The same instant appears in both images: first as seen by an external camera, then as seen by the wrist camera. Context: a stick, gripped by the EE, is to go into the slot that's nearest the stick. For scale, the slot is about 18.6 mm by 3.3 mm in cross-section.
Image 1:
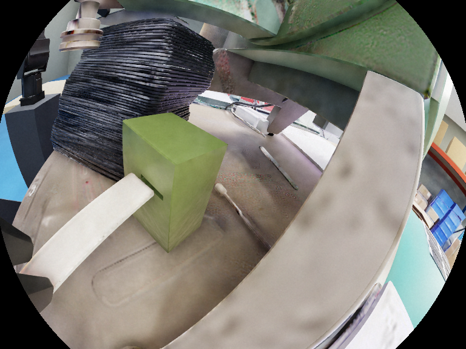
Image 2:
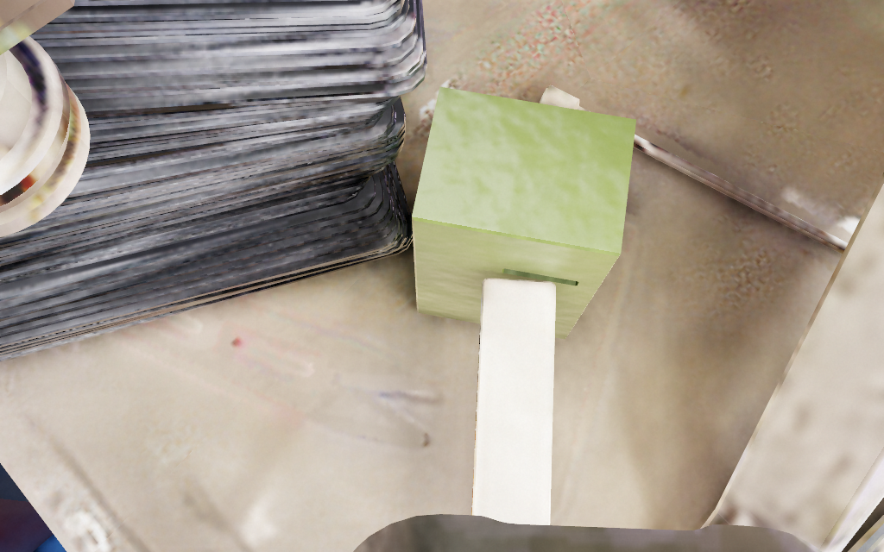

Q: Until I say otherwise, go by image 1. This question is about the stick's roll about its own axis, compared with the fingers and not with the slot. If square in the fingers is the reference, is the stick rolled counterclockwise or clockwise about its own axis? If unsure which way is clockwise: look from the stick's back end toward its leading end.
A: clockwise

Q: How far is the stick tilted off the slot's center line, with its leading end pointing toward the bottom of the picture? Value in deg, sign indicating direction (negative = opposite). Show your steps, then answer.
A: Leading end at [142, 182]
30 mm back along its center line: [95, 221]
If it were straight, that would be at [88, 209]
The difference has a component of 13.7 px toward the bottom of the picture
At about 2.44 px/mm, that's 13.7 / 2.44 = 5.6 mm
Its back end leans asin(5.6 / 30) = 11° that way, so its leading end points toward the top of the picture
=> -11

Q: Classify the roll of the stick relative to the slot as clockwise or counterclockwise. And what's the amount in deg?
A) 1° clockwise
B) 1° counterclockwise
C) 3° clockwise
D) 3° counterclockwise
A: C

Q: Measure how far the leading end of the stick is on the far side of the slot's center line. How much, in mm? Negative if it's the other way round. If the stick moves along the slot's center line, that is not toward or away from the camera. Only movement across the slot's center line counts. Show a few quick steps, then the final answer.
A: Image 1: leading end at [142, 182], slot at [151, 186]
Image 2: leading end at [519, 280], slot at [540, 277]
Let g be the gap along the axis, d the offset away from image 1's camera, and s the offset downward in image 1
s ≈ -3.5 mm
In image 1 it looks 3.0 mm out along the axis: 0.91 g + 0.42 d + 0.01 s = 3.0
In image 2 it looks -4.9 mm across the axis (right is positive): -0.73 d + 0.69 s = -4.9
Solving: g = 1.8 mm, d = 3.4 mm
=> +3.4
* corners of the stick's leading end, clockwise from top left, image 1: [131, 171], [155, 191], [155, 194], [132, 175]
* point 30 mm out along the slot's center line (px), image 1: [95, 215]
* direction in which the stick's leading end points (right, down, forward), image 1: [0.44, -0.51, 0.74]
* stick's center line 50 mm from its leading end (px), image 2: [511, 492]
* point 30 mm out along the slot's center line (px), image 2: [521, 397]
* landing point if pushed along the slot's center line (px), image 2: [520, 273]
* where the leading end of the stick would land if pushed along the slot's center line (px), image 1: [145, 181]
